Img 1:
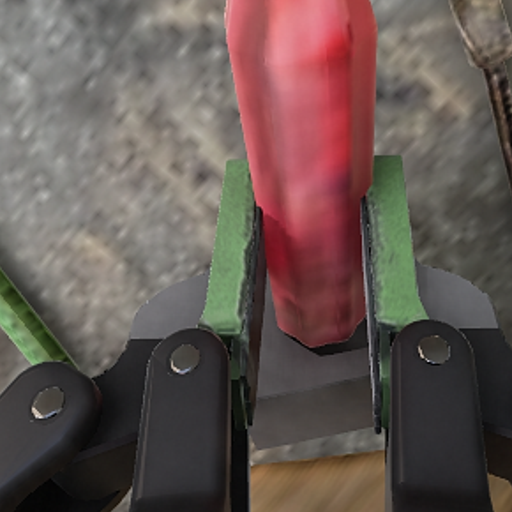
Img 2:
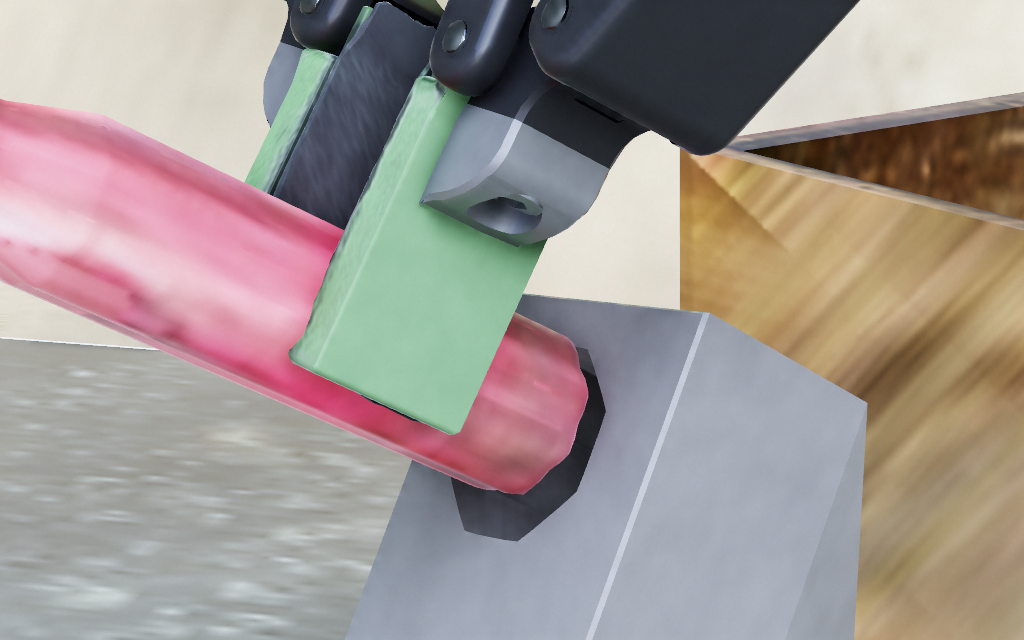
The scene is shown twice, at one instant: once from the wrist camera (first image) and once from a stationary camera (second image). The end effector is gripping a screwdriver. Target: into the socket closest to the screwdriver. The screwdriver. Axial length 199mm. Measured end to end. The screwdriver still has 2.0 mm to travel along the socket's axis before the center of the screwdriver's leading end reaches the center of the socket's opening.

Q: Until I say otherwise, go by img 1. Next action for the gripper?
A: Swing the screwdriver's back end 2° toward the camera, pivoting on its leading end. Move the screwdriver 3 mm right and 3 mm away from the camera. Then guide it straight in.
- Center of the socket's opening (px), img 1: (332, 301)
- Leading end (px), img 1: (321, 308)
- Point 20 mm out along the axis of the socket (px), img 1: (328, 256)
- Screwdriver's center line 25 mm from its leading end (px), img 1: (315, 246)
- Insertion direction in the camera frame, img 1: [0.08, 0.69, 0.72]
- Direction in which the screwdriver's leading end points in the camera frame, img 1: [0.07, 0.72, 0.69]
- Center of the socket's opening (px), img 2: (525, 440)
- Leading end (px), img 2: (537, 419)
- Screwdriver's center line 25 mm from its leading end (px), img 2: (398, 356)
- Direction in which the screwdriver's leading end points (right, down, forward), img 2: [0.73, 0.35, 0.59]
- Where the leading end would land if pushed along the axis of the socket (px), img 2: (547, 424)
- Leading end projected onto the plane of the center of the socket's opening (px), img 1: (321, 312)
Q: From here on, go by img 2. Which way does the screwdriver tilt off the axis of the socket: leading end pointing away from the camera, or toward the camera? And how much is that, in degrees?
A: 1° toward
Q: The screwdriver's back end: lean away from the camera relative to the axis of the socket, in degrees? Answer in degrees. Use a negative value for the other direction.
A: 1
